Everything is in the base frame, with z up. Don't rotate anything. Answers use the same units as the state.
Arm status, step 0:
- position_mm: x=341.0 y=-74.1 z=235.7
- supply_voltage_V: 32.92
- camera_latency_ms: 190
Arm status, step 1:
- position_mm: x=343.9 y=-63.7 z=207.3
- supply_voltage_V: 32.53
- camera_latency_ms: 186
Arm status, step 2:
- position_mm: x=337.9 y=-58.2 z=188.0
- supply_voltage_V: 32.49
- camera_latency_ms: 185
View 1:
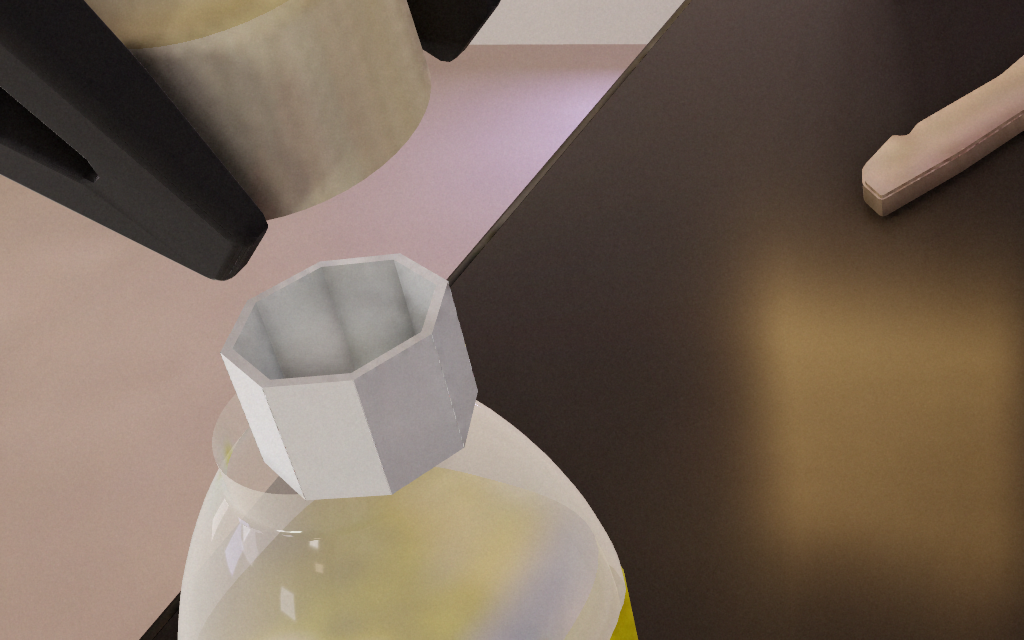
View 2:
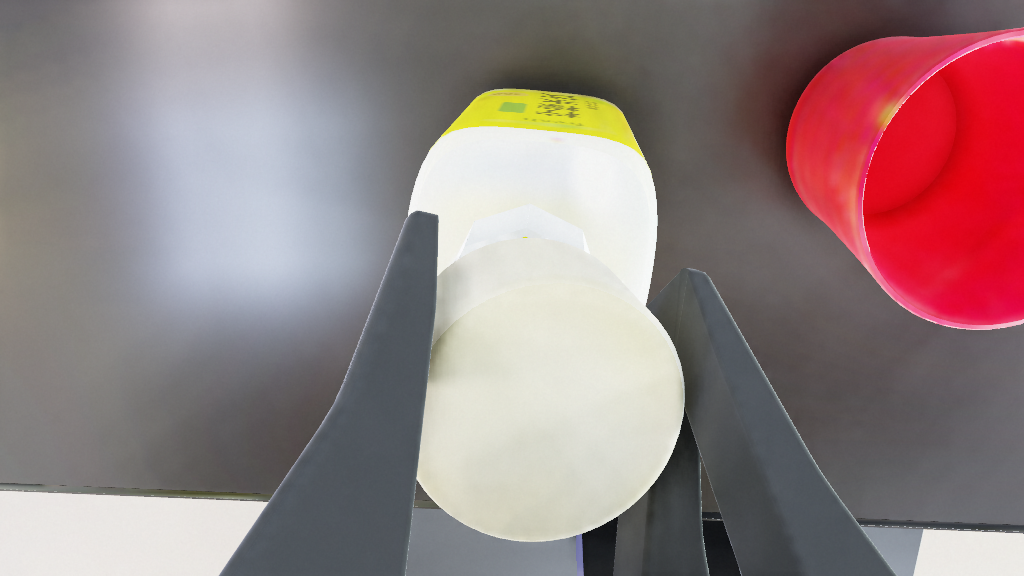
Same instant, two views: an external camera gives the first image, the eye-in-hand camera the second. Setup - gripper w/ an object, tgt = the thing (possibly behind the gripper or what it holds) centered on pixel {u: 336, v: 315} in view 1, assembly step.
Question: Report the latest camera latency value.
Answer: 185 ms
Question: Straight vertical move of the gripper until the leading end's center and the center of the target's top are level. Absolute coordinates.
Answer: x=337.9 y=-58.2 z=160.1
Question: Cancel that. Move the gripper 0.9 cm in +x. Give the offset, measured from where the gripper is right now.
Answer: x=9.0 y=0.0 z=0.0
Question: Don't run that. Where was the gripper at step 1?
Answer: x=343.9 y=-63.7 z=207.3
